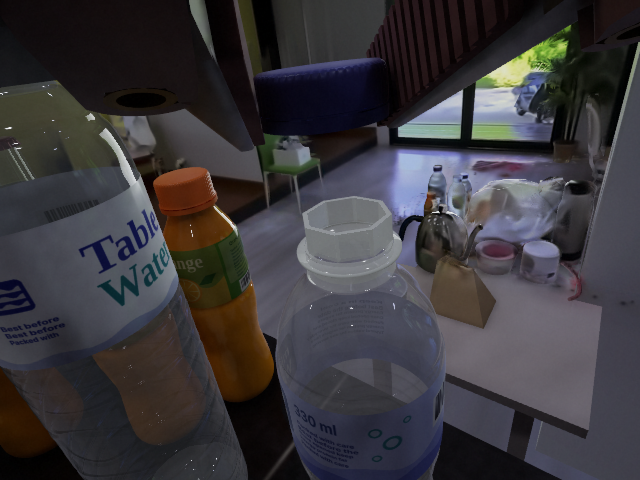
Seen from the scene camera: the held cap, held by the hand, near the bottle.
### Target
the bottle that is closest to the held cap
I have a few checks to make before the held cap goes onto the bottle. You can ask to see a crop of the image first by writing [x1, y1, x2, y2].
[230, 0, 500, 270]
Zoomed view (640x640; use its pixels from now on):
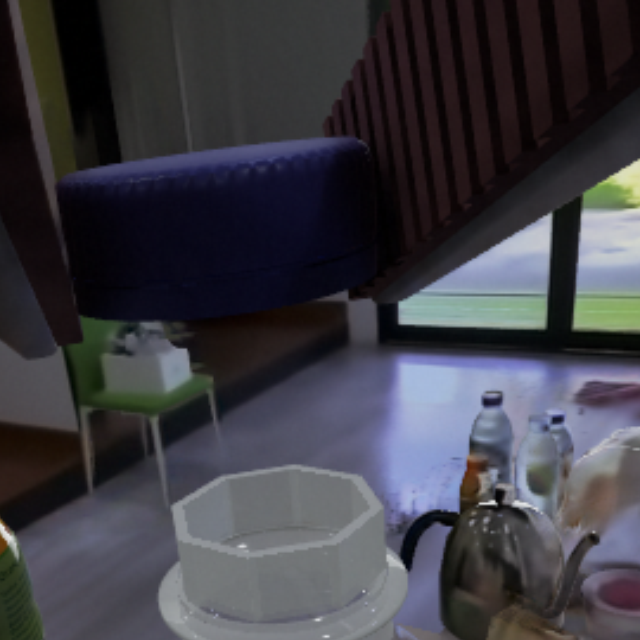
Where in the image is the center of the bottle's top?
(273, 506)
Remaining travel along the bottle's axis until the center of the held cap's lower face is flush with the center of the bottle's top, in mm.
27 mm
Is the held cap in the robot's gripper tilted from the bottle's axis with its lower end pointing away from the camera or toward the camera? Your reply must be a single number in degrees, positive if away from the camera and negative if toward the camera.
-1
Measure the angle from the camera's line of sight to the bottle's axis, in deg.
65
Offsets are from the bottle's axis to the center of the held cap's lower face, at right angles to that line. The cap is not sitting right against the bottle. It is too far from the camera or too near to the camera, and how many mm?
Too near to the camera, by 3 mm.
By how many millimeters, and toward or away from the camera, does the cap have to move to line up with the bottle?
3 mm away from the camera.
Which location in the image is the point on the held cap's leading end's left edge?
(72, 302)
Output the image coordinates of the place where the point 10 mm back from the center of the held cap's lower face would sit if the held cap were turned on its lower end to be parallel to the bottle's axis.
(210, 178)
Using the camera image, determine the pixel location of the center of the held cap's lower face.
(222, 284)
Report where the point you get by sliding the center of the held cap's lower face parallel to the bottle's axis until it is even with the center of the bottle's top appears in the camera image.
(249, 520)
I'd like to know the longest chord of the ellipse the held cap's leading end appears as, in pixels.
308
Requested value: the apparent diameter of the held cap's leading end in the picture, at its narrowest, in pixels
55
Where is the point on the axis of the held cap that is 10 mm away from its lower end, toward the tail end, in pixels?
(210, 178)
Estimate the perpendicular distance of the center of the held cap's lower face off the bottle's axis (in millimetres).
4
